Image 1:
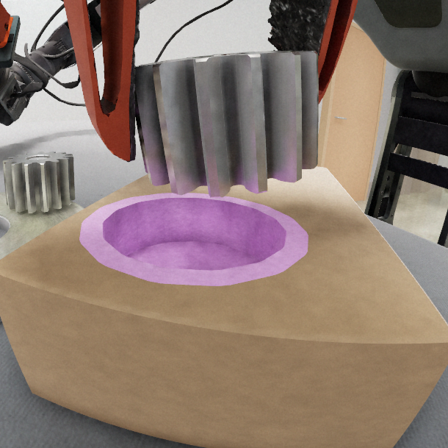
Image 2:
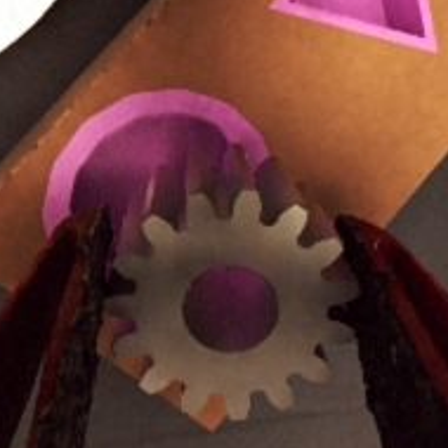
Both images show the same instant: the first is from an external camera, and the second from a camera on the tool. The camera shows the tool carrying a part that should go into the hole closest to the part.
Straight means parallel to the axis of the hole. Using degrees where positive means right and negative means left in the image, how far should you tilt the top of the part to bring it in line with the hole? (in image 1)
10°
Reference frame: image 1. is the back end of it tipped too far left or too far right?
left
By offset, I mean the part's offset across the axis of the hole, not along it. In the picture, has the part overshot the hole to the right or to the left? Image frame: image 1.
It has overshot to the right.
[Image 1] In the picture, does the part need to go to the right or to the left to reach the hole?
It needs to go to the left.
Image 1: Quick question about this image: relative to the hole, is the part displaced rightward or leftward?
It's displaced rightward.
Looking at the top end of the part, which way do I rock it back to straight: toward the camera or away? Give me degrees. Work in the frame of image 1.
Away from the camera, 10°
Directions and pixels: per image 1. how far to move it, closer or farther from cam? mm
closer, 3.3 mm
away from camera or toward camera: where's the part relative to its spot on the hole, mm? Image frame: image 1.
away from camera, 3.3 mm
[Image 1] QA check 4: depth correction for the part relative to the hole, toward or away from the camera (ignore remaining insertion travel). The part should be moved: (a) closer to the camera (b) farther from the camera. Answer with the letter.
a
